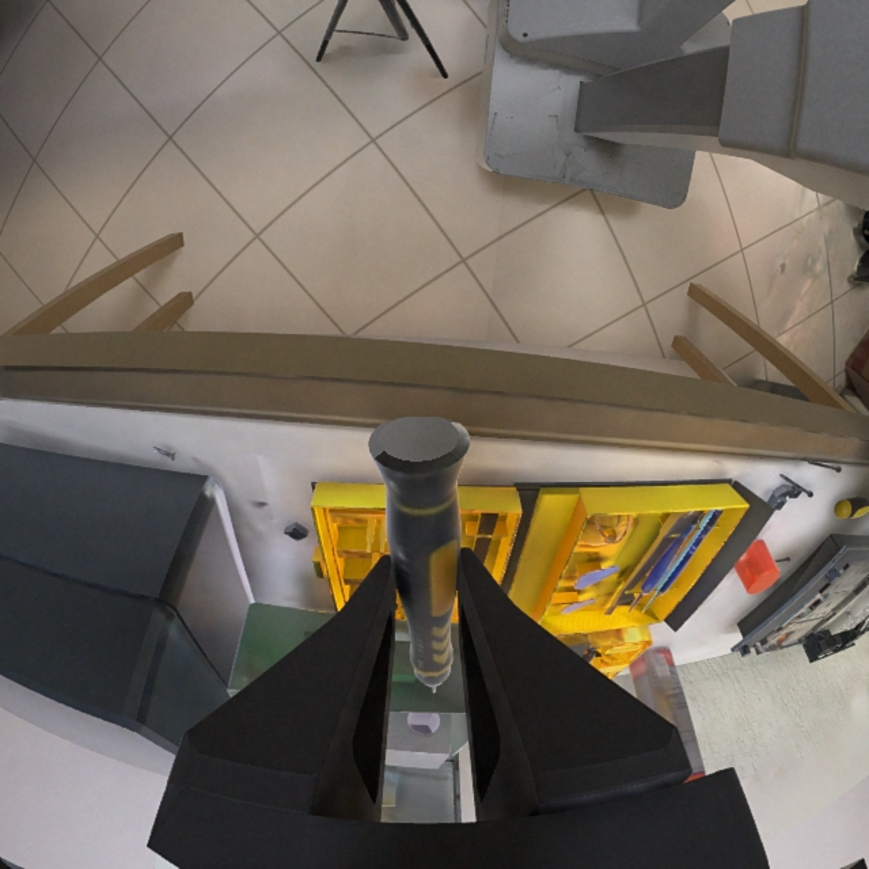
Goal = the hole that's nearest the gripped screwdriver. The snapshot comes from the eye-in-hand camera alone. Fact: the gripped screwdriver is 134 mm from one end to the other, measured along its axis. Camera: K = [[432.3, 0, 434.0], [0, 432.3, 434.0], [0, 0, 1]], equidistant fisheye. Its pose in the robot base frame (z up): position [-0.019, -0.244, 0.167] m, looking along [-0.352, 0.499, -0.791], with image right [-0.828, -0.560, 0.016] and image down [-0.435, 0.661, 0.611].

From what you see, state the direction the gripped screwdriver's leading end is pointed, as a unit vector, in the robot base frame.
[-0.57, 0.82, 0.04]

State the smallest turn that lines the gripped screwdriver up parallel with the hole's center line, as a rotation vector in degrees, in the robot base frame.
[-2, -1, -7]

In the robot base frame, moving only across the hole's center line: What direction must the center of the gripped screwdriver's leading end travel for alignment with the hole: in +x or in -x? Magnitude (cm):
0.0 cm

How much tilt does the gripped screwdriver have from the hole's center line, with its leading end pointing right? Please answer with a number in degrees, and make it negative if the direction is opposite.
8

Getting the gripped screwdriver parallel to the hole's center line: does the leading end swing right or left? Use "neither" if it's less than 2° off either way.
left

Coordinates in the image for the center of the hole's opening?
(423, 720)

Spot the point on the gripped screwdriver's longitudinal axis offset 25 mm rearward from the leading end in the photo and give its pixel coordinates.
(432, 669)

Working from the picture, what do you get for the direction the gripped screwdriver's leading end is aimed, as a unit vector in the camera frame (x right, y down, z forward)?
[0.02, 0.82, 0.58]

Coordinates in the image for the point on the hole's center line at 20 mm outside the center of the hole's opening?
(427, 710)

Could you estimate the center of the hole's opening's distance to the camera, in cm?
24.2 cm

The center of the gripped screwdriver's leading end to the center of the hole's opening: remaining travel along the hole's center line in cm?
Unclear from this far: roughly 2.9 to 5.4 cm. A closer look would settle it.

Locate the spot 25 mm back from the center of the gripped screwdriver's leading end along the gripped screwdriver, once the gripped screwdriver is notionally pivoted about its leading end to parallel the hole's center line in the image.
(441, 671)
